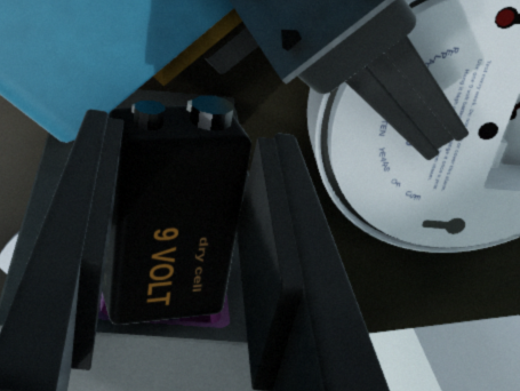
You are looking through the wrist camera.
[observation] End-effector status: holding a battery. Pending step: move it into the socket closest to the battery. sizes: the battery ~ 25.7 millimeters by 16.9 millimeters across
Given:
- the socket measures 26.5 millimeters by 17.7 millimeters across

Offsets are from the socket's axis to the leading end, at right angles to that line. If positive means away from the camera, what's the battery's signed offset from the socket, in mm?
-2 mm
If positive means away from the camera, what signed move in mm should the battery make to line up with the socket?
+2 mm
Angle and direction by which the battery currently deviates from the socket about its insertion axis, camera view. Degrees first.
15° counterclockwise
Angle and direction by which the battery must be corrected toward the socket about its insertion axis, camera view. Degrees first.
15° clockwise
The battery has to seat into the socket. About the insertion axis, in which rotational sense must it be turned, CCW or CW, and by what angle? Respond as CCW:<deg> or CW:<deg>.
CW:15
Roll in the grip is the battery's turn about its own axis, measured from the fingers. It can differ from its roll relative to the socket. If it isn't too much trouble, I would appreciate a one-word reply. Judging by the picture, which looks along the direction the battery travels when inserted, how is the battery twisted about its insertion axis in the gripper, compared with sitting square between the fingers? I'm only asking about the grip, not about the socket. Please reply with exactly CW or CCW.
CCW
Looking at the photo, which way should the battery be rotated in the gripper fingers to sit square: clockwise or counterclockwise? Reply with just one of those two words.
clockwise
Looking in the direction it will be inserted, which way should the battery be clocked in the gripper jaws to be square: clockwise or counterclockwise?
Clockwise
